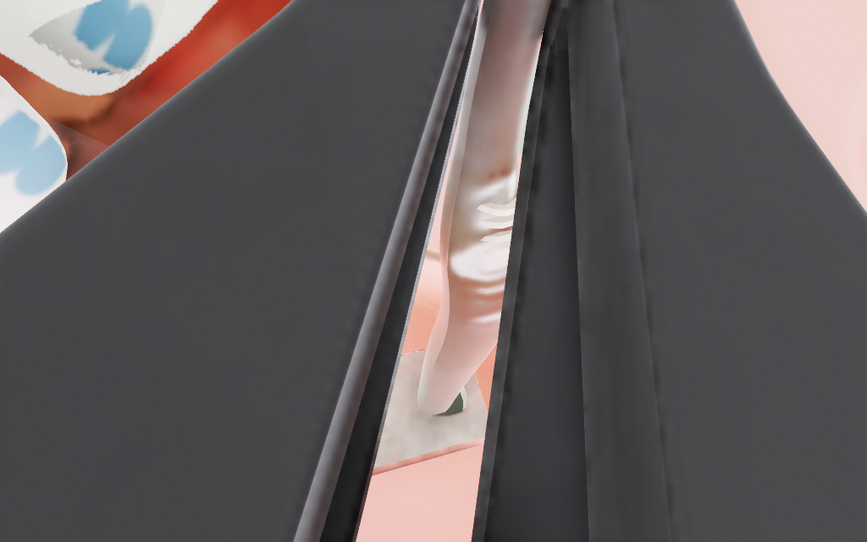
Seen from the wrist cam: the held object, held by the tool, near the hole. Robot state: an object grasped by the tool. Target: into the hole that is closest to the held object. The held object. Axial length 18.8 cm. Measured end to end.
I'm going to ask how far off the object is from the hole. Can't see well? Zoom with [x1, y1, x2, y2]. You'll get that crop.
[370, 350, 500, 480]
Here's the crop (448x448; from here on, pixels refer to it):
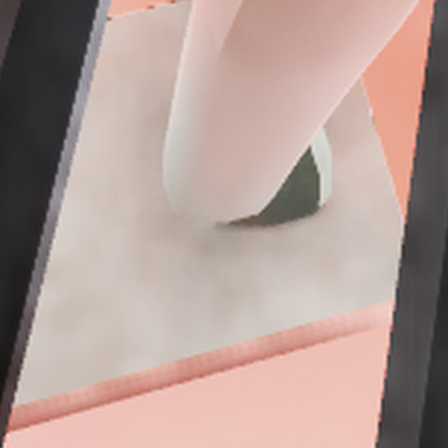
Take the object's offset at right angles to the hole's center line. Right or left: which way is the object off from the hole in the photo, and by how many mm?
Left, 3.2 mm
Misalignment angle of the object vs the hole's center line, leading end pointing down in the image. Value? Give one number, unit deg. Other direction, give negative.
+4
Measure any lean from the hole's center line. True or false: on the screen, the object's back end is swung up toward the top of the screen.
True
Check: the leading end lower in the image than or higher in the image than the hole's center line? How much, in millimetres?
lower, 1.4 mm
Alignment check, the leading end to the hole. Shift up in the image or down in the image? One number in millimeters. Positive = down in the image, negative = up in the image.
-1.4
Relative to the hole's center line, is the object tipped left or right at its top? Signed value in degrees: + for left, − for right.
-1
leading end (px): (218, 173)
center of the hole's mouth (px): (259, 164)
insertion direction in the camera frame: [-0.04, 0.29, 0.96]
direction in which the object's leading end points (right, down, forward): [-0.07, 0.36, 0.93]
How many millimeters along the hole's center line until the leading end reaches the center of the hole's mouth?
Unclear when looking along the axis: probably 0 to 10 mm. A look from the side would settle it.
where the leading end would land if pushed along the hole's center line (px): (215, 183)
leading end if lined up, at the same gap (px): (263, 153)
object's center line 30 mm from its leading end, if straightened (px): (238, 106)
